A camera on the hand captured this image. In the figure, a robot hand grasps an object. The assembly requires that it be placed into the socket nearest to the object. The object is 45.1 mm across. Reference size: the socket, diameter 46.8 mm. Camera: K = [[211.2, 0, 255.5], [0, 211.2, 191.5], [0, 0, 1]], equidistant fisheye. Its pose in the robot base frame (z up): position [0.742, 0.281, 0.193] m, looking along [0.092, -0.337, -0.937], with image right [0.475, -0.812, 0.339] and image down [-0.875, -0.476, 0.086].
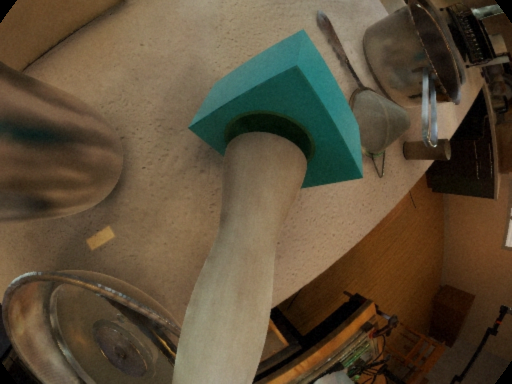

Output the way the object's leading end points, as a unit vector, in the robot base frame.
[0.91, 0.09, -0.40]
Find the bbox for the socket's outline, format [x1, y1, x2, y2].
[227, 113, 311, 170]
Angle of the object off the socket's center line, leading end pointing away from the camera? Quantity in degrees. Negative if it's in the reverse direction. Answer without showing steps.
-0.7
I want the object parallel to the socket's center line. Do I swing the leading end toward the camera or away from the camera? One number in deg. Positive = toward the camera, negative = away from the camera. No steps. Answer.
-0.7
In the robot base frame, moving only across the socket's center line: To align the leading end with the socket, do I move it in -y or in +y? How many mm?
+y, 2.5 mm
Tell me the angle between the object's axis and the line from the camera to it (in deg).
54.6°
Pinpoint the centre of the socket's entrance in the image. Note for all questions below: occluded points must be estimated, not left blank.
(268, 145)
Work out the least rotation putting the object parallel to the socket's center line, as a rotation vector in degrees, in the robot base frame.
[0, 1, 0]
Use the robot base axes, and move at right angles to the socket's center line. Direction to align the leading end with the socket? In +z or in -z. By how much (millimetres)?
+z, 3.9 mm
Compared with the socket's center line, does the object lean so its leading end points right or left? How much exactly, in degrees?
0.0°
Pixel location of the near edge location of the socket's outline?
(276, 115)
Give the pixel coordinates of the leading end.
(266, 156)
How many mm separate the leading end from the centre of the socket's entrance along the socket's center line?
4.1 mm
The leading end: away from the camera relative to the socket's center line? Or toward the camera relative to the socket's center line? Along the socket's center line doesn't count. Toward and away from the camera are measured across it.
away
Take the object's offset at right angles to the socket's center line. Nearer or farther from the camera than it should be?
farther
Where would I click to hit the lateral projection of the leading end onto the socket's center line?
(267, 151)
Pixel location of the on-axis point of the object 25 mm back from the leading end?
(256, 196)
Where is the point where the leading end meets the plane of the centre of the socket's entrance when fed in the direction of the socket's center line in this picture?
(268, 151)
